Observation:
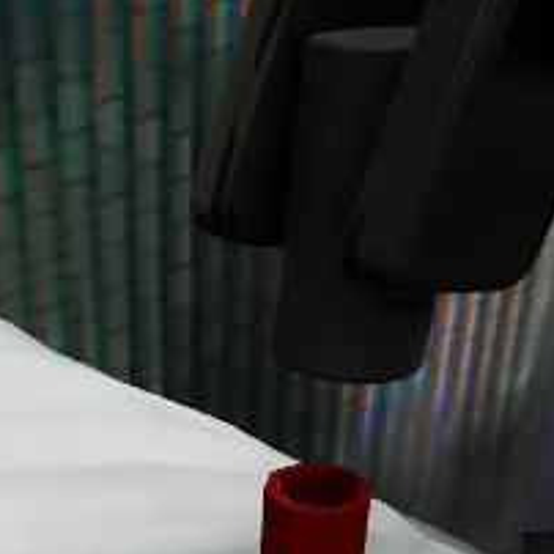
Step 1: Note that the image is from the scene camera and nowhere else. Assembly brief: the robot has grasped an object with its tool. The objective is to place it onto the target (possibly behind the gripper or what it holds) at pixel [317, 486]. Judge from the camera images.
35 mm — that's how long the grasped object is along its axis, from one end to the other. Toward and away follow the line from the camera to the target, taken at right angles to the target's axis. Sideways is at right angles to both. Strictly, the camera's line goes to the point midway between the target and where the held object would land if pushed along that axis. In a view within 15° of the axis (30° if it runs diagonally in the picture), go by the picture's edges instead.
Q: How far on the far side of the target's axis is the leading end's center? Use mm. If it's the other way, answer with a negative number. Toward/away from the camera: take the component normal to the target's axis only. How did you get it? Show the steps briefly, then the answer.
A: Leading end at [344, 355], target at [317, 486]
Gap along the axis ≈ 15.2 mm
Pushed straight on, it lands at [334, 468]
Its miss has a component of 20.3 px farther from the camera
Scale that way ≈ 3.94 px/mm
Offset = 20.3 / 3.94 = 5.2 mm
So: 5.2
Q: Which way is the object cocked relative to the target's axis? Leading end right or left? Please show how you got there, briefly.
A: Leading end at [344, 355]
30 mm back along its center line: [389, 83]
If it were straight, that would be at [369, 84]
The difference has a component of 19.6 px right
At about 10.72 px/mm, that's 19.6 / 10.72 = 1.8 mm
Its top leans asin(1.8 / 30) = 3° that way, so its leading end points left
So: left
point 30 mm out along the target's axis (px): [337, 243]
